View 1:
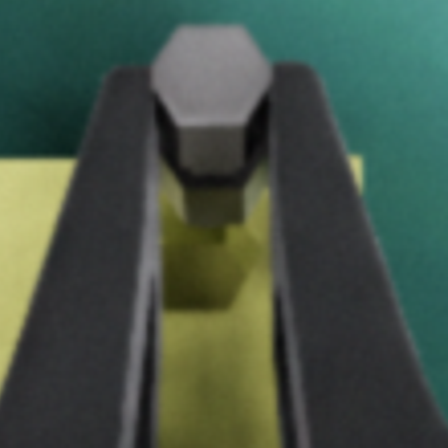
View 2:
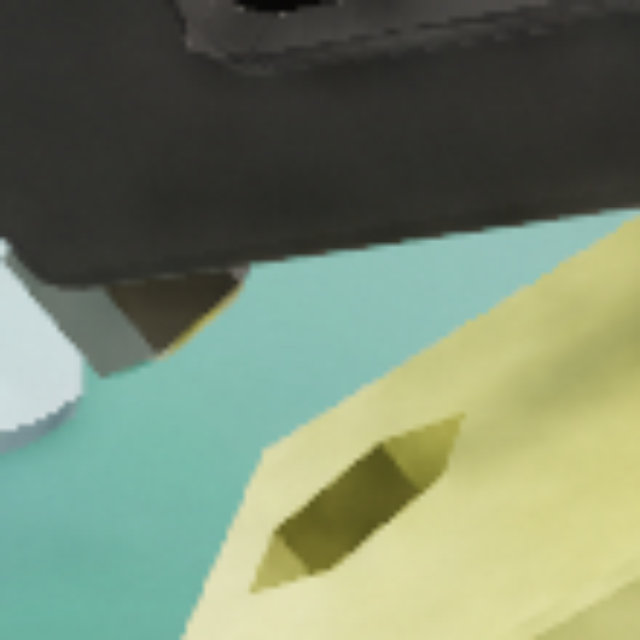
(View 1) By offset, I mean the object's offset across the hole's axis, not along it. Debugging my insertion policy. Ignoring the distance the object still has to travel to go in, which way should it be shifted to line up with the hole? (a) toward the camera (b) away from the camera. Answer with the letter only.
a
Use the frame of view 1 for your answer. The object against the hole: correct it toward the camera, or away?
toward the camera
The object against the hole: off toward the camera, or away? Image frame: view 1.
away
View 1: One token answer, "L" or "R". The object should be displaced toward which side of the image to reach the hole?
L
